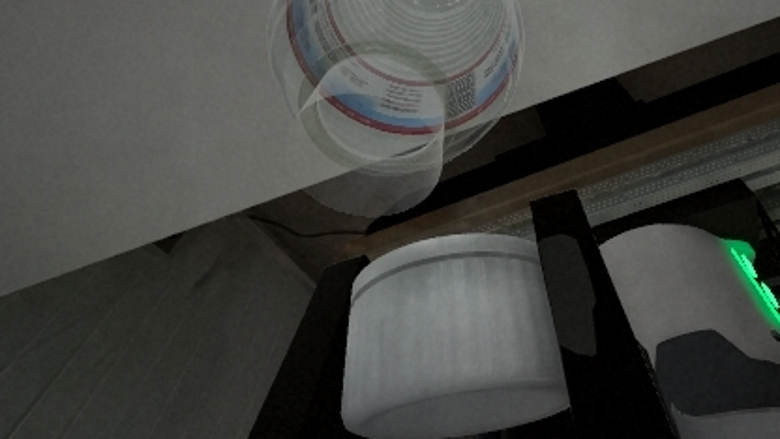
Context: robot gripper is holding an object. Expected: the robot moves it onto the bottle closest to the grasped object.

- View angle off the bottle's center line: 33°
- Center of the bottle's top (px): [379, 117]
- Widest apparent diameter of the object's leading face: 208 px
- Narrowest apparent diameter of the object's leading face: 91 px

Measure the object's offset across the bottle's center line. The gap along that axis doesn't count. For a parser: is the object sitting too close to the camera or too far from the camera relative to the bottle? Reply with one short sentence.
It is too far from the camera.

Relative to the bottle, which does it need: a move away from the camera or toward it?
toward

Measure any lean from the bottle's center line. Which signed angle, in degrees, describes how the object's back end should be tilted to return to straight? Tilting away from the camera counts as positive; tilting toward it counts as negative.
-10°
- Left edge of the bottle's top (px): [297, 106]
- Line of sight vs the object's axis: 67°
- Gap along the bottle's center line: 29 mm
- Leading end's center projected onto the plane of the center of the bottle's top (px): [458, 158]
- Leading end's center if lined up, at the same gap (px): [339, 241]
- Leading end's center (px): [458, 288]

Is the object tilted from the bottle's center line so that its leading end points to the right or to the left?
Left

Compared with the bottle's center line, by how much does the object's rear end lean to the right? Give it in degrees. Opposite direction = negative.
+7
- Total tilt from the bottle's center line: 12°
